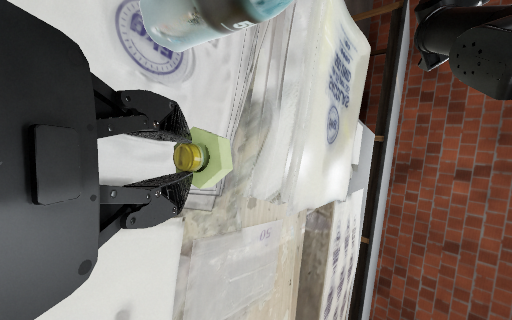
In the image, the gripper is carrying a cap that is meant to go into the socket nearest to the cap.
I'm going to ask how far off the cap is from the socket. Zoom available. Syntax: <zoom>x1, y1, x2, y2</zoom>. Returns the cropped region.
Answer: <zoom>130, 90, 230, 190</zoom>
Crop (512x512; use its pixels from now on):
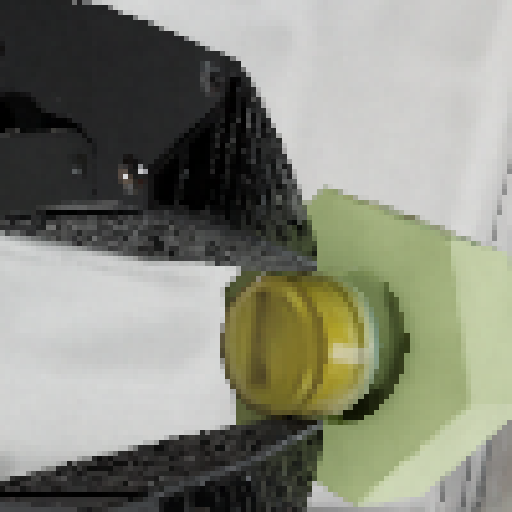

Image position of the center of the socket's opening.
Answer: [339, 344]

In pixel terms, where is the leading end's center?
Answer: [323, 344]

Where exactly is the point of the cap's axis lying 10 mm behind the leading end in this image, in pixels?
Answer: [285, 346]

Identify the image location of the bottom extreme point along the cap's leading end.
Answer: [321, 416]

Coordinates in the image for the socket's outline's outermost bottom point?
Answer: [333, 424]

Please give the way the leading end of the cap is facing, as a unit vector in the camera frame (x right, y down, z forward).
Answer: [0.42, -0.03, 0.91]

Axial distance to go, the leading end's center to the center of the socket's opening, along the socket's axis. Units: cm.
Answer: 0.29 cm

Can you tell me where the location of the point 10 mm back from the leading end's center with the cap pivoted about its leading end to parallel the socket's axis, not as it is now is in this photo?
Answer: [289, 342]

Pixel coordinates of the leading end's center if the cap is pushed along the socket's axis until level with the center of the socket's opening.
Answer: [332, 345]

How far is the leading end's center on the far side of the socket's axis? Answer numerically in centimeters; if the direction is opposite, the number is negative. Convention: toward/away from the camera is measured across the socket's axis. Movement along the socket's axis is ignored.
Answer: 0.16

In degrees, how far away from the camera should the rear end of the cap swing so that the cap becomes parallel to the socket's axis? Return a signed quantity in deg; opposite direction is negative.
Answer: -4
